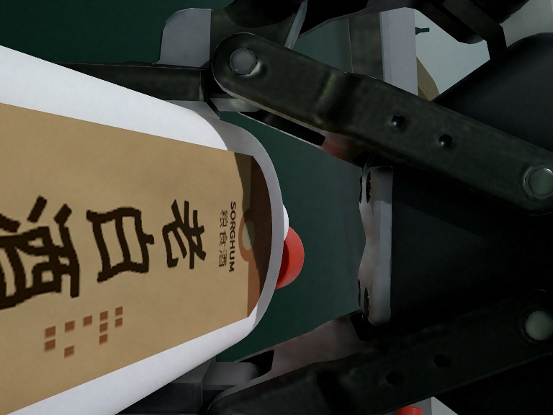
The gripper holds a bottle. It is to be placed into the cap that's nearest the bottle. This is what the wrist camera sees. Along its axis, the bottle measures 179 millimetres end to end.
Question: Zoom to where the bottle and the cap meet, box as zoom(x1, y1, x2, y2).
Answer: zoom(90, 100, 370, 380)
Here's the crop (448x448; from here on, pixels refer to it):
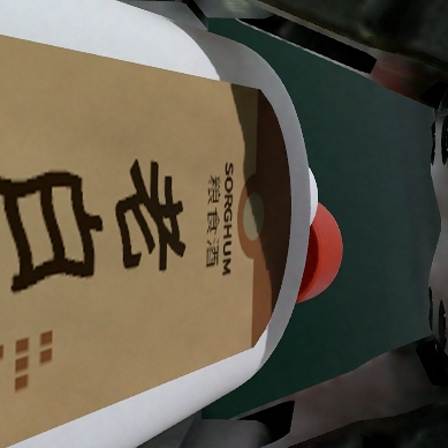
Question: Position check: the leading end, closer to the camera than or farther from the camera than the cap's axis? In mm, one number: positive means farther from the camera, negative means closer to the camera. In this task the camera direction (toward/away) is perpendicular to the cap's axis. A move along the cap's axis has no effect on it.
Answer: -7.2
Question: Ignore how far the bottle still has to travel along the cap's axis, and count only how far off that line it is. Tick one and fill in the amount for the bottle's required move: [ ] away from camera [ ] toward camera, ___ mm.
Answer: Away from camera, 7.2 mm
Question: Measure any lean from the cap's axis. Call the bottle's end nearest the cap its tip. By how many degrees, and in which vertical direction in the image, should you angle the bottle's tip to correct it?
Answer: 2° down
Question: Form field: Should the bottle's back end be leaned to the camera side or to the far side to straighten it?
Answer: The back end should be leaned 2° to the far side.
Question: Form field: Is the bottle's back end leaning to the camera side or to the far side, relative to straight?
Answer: The back end leans 2° to the camera side.
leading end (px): (271, 196)
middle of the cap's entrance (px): (266, 251)
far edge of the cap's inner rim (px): (218, 255)
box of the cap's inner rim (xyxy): [218, 197, 316, 305]
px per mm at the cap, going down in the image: 4.1
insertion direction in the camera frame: [0.38, 0.02, 0.93]
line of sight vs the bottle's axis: 22°
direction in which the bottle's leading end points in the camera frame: [0.34, 0.00, 0.94]
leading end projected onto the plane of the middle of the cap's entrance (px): (288, 196)
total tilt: 3°
